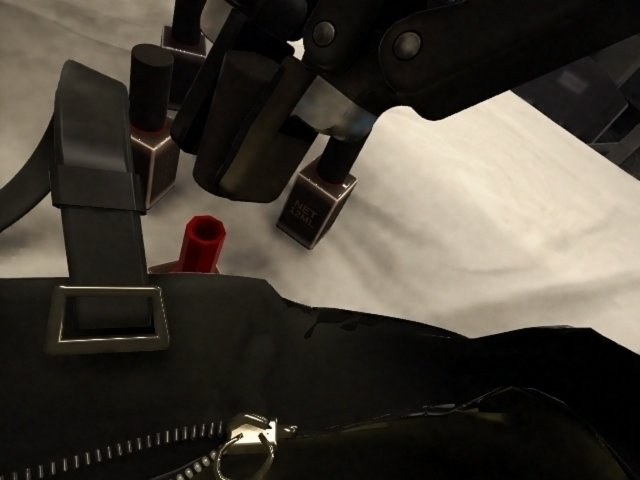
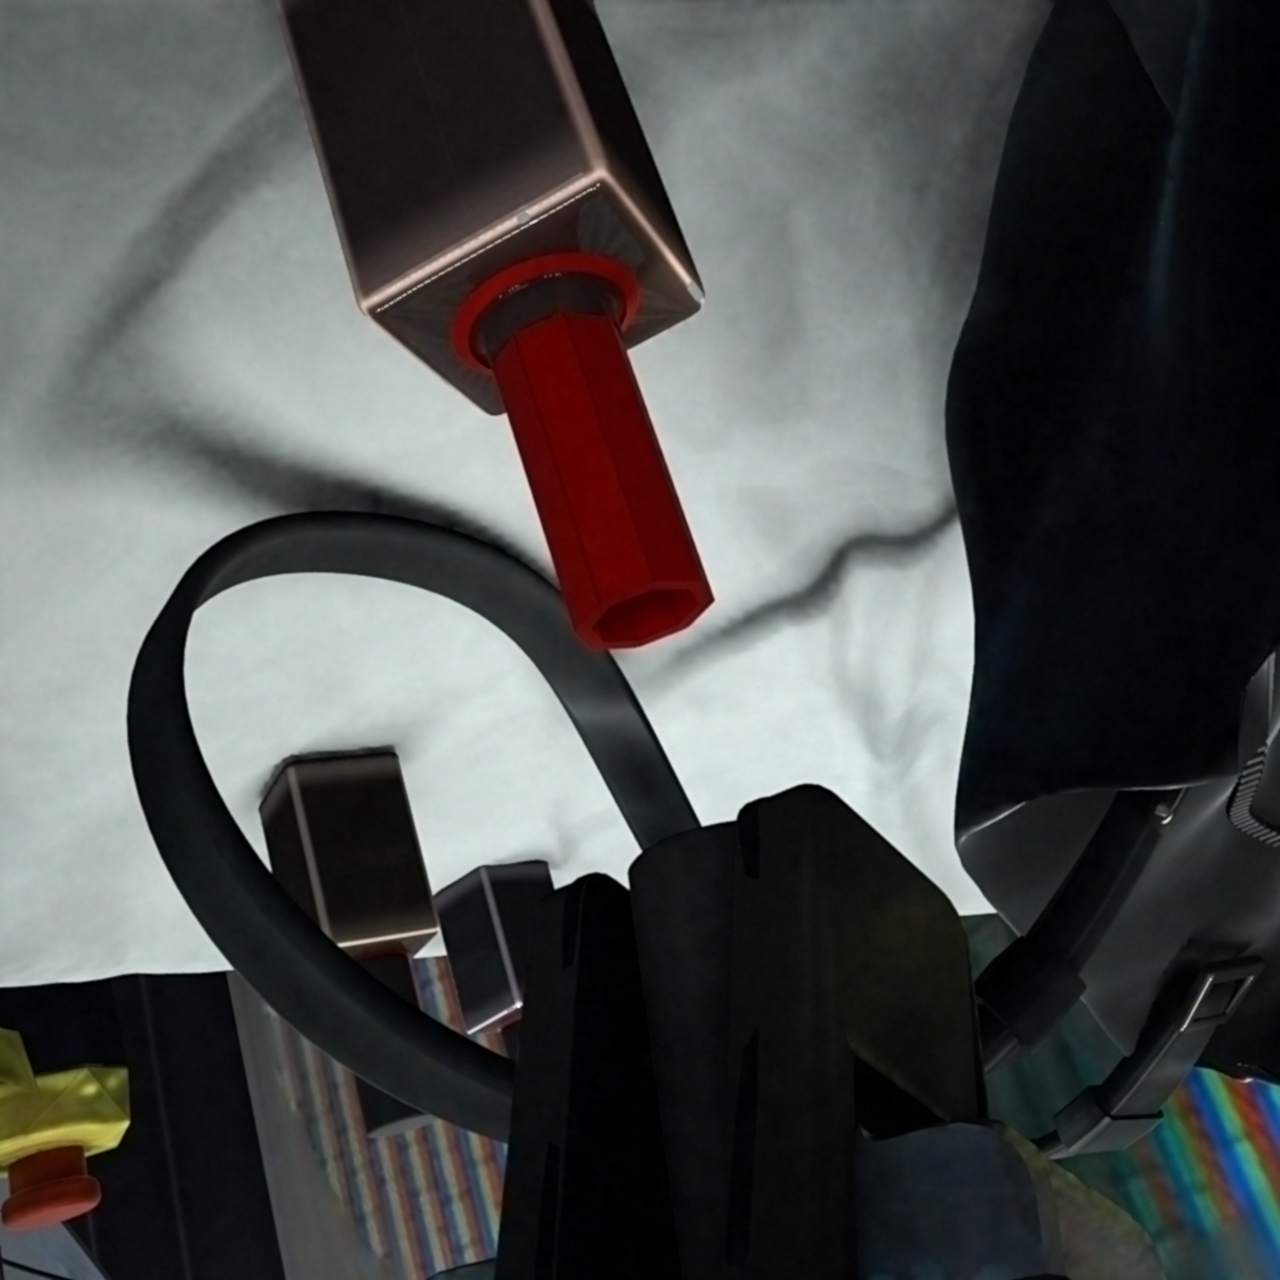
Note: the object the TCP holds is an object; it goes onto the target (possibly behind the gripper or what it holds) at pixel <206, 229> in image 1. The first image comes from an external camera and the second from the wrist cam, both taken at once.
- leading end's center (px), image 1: (222, 180)
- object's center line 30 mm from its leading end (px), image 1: (253, 84)
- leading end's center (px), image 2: (730, 856)
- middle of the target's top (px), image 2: (645, 616)
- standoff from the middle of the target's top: 22.7 mm
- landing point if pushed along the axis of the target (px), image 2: (648, 612)
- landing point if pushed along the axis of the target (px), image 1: (208, 230)
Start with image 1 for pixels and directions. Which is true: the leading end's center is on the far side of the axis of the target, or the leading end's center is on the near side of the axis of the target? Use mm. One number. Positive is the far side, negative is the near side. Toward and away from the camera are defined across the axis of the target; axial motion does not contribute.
-0.2
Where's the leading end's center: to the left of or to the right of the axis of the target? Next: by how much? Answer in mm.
right, 0.7 mm
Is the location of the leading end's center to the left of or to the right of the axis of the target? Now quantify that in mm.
right, 0.7 mm
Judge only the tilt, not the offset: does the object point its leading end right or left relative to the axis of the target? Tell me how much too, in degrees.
left, 2°
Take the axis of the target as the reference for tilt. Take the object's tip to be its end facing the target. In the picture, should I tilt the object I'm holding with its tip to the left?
No
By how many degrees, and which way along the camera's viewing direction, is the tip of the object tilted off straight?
10° toward the camera
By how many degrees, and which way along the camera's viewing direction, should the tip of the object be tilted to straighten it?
10° away from the camera
